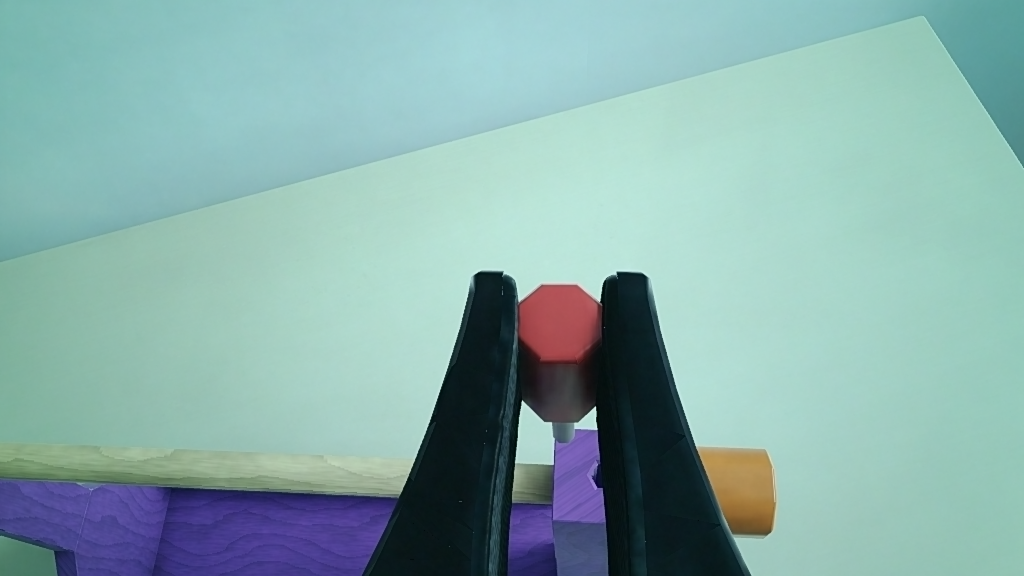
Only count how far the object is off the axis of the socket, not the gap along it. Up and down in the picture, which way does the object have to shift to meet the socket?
Up
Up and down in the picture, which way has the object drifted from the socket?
Down
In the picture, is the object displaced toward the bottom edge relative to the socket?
Yes
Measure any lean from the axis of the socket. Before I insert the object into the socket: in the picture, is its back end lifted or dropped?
Lifted
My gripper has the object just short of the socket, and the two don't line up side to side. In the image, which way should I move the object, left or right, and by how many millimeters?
Right, 9.2 mm
